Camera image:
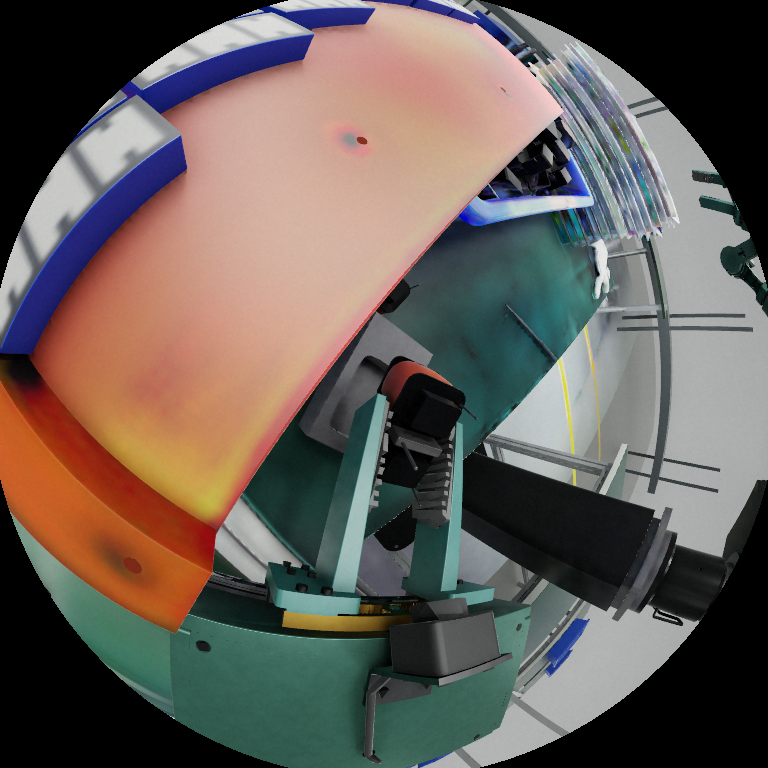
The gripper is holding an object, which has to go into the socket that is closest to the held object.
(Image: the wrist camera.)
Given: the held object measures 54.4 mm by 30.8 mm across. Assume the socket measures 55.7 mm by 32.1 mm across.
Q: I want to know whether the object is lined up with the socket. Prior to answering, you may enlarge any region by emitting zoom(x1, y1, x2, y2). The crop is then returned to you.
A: zoom(280, 250, 530, 500)
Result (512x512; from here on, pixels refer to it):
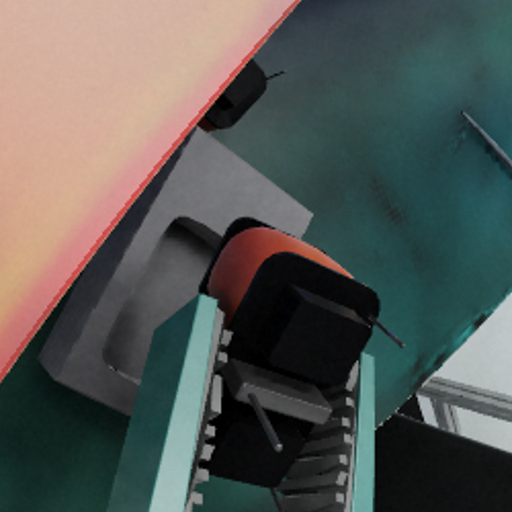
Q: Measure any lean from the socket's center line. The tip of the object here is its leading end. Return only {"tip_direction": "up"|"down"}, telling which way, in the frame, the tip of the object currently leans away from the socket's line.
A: {"tip_direction": "up"}
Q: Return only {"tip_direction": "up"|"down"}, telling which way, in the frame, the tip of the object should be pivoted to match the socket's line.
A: {"tip_direction": "down"}
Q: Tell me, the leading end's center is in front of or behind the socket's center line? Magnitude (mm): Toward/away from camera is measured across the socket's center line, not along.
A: in front, 0.1 mm
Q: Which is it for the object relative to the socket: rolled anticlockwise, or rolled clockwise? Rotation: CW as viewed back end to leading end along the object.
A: anticlockwise
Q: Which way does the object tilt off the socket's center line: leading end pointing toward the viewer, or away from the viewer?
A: away
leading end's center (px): x=239, y=324
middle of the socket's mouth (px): x=176, y=306
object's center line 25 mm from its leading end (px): x=269, y=372
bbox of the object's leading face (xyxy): [146, 209, 333, 420]
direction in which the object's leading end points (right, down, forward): [-0.21, -0.34, 0.92]
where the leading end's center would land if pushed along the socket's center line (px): x=176, y=306
